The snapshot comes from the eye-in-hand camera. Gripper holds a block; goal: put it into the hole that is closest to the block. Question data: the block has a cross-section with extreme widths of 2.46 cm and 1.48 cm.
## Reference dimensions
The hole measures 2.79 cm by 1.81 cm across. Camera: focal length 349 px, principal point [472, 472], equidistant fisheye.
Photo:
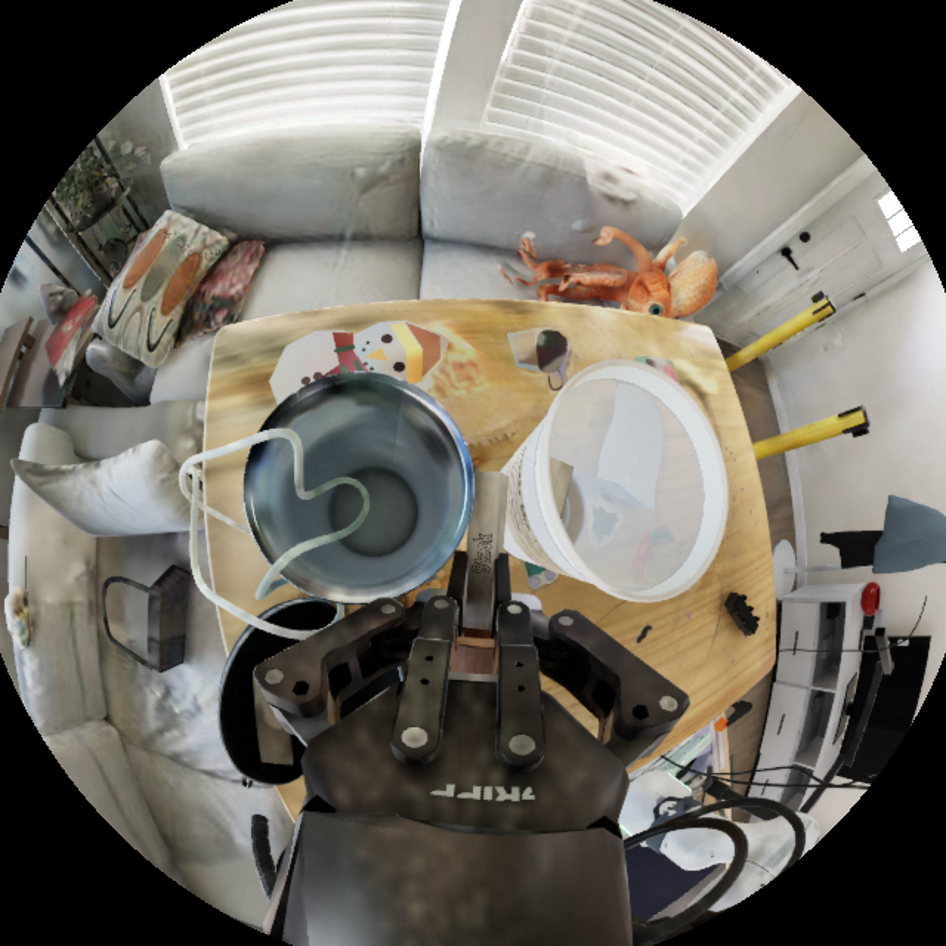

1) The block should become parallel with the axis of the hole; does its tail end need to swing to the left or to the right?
Right

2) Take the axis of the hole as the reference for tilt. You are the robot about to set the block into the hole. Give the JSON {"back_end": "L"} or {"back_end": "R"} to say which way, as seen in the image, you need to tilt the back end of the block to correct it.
{"back_end": "R"}

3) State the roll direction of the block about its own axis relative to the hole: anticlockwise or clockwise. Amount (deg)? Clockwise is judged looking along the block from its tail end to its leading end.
Clockwise, 17 degrees

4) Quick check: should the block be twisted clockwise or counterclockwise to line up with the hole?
counterclockwise

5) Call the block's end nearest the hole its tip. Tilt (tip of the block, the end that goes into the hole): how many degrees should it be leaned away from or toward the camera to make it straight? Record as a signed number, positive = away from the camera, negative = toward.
-11°

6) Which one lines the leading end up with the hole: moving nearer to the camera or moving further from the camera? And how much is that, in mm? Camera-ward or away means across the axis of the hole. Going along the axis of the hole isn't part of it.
Can't tell exactly from this view: probably between 13.0 mm nearer and 2.0 mm further. I'd look again from closer, or from another side.

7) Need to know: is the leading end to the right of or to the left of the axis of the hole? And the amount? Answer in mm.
Left, 0.1 mm

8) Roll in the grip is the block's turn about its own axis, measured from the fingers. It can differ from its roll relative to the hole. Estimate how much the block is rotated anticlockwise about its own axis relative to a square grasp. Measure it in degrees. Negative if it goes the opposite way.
-9

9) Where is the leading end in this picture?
[480, 620]

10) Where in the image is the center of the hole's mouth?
[479, 632]

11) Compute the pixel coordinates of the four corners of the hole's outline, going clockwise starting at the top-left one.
[459, 625], [492, 627], [502, 639], [464, 637]

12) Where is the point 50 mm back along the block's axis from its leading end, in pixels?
[487, 524]

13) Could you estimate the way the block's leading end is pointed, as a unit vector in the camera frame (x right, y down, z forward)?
[-0.07, 1.00, -0.05]

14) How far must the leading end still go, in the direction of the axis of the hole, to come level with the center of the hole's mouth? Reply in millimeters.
6.2 mm

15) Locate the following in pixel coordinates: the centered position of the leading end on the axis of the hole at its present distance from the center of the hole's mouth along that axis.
[481, 620]

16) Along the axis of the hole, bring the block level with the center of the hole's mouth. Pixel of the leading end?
[479, 632]

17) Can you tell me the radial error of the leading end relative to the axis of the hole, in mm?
0.2 mm
